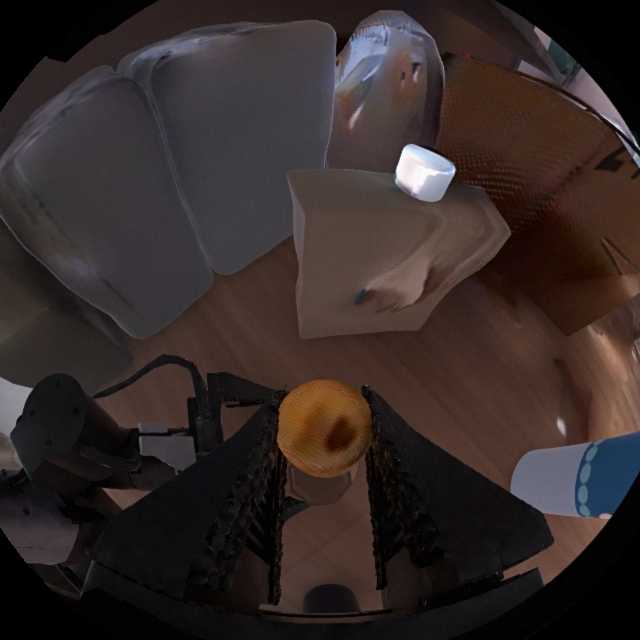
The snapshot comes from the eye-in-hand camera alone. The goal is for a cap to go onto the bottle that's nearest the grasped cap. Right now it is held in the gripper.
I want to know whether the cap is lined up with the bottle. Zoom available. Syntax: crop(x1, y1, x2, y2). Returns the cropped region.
crop(250, 350, 470, 570)
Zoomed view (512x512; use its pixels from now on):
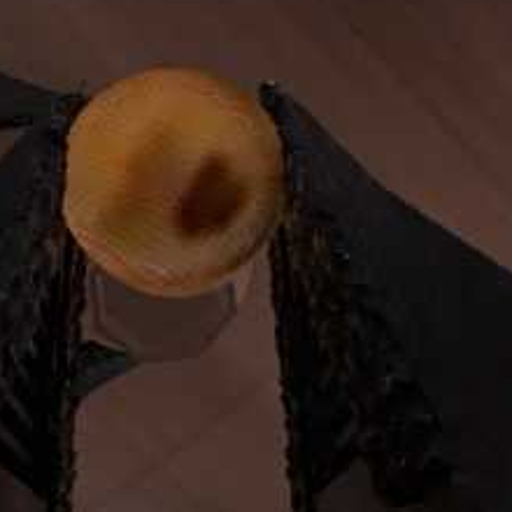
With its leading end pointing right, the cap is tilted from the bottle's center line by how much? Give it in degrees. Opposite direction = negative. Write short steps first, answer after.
Leading end at (175, 201)
10 mm back along its center line: (174, 187)
If it were straight, that would be at (181, 203)
The difference has a component of 7.3 px left
At about 6.81 px/mm, that's 7.3 / 6.81 = 1.1 mm
Its rear end leans asin(1.1 / 10) = 6° that way, so its leading end points right
Answer: 6
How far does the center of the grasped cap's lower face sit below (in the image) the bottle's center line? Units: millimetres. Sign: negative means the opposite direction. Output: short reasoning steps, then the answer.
Leading end at (175, 201), bottle at (163, 295)
Gap along the axis ≈ 7.2 mm
Pushed straight on, it lands at (172, 200)
Its miss has a component of 95.3 px up in the image
Scale that way ≈ 5.54 px/mm
Offset = 95.3 / 5.54 = 17.2 mm
Answer: -17.2
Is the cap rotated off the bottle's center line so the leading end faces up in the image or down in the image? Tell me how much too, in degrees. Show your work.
Leading end at (175, 201)
10 mm back along its center line: (174, 187)
If it were straight, that would be at (181, 203)
The difference has a component of 16.2 px up in the image
At about 6.62 px/mm, that's 16.2 / 6.62 = 2.4 mm
Its rear end leans asin(2.4 / 10) = 14° that way, so its leading end points down in the image
Answer: 14 degrees down
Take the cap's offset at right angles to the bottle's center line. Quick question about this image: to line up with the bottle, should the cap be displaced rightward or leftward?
It should be displaced leftward.
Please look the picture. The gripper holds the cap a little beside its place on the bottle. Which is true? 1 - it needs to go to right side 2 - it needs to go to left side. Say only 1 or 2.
2
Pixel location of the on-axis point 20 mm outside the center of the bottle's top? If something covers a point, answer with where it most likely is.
(172, 319)
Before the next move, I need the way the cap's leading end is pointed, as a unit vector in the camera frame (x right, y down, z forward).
[0.04, 0.62, 0.79]
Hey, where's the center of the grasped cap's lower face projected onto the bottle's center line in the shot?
(166, 303)
